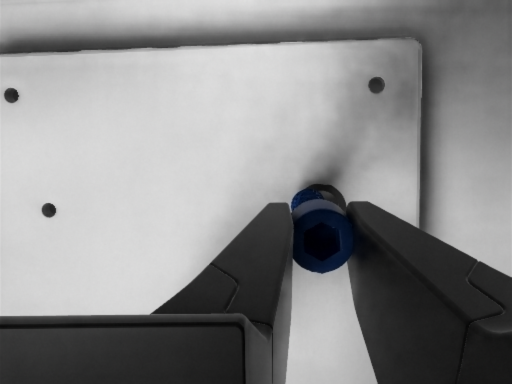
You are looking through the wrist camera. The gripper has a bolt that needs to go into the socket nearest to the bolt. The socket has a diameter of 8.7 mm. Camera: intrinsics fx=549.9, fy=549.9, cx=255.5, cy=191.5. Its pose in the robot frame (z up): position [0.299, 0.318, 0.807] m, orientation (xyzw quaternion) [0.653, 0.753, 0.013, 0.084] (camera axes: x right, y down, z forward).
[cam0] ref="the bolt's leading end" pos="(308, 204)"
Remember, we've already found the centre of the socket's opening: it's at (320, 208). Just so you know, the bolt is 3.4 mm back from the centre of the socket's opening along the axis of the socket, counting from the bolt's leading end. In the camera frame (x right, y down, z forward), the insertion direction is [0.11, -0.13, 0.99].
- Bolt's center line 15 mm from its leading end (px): (314, 222)
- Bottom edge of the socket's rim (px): (320, 226)
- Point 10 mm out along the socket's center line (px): (321, 215)
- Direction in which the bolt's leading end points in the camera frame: [0.00, -0.22, 0.97]
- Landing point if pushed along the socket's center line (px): (308, 202)
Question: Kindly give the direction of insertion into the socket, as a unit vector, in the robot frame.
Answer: [0.00, 0.00, -1.00]
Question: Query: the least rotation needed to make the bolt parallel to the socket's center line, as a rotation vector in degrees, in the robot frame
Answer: [7, -5, 0]
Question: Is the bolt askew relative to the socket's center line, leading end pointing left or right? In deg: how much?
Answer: 6 degrees left
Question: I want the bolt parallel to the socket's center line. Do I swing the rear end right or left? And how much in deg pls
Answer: 6 degrees left
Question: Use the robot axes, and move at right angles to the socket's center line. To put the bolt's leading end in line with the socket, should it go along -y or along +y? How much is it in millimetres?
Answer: 3 mm +y
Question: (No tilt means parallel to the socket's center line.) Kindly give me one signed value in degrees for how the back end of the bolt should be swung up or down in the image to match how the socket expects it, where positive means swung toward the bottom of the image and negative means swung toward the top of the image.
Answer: -5°
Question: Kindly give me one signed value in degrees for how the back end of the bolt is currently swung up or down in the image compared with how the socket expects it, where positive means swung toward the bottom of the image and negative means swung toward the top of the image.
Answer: +5°
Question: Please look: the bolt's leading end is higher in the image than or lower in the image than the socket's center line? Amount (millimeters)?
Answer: 1 mm higher
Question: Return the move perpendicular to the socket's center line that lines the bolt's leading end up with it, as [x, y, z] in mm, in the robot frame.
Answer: [1.0, 3.2, 0.0]
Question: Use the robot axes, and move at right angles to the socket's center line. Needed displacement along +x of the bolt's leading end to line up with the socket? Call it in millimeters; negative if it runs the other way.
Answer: 1
